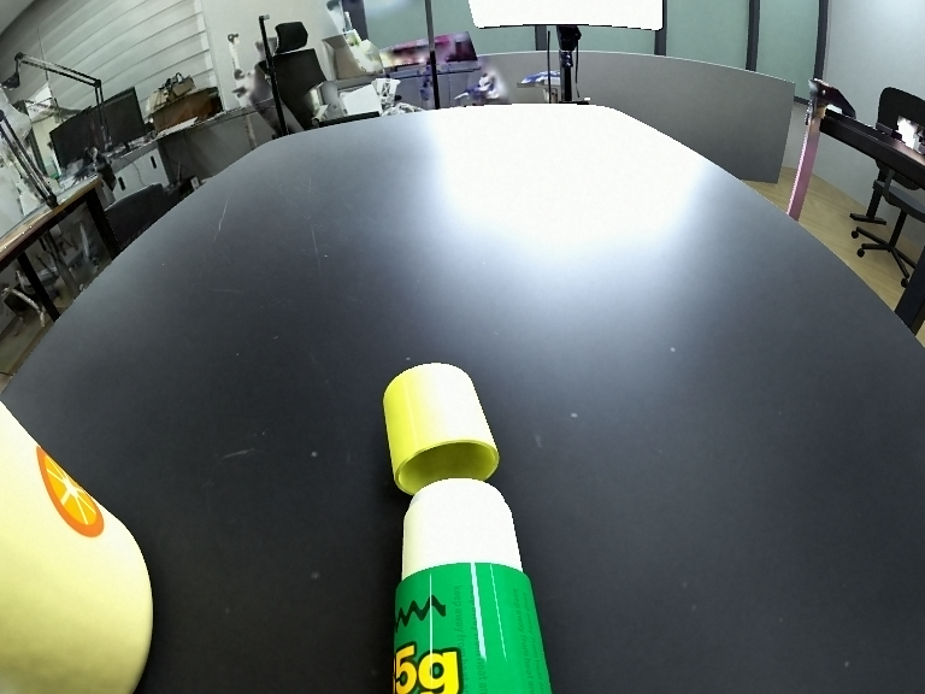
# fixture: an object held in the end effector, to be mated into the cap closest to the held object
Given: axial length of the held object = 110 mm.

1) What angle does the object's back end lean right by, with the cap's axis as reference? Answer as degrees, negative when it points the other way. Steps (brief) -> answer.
Leading end at [456, 508]
30 mm back along its center line: [465, 613]
If it were straight, that would be at [487, 617]
The difference has a component of 19.8 px left
At about 4.57 px/mm, that's 19.8 / 4.57 = 4.3 mm
Its back end leans asin(4.3 / 30) = 8° that way, so its leading end points right
=> -8

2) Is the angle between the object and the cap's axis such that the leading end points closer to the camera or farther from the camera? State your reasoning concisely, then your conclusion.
If it were straight, the object would be seen about 65° from end-on
It's seen about 52° from end-on
Its back end leans 65 - 52 = 13° closer to the camera, so its leading end points farther from the camera
=> Farther
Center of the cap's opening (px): [447, 471]
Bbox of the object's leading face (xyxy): [409, 476, 504, 534]
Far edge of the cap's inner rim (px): [453, 493]
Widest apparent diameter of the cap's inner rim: 97 px
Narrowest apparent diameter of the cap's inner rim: 49 px
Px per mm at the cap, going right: 3.6
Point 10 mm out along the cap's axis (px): [455, 502]
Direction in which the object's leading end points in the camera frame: [-0.07, -0.48, 0.87]
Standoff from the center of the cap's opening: 12.7 mm
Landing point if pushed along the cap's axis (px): [446, 468]
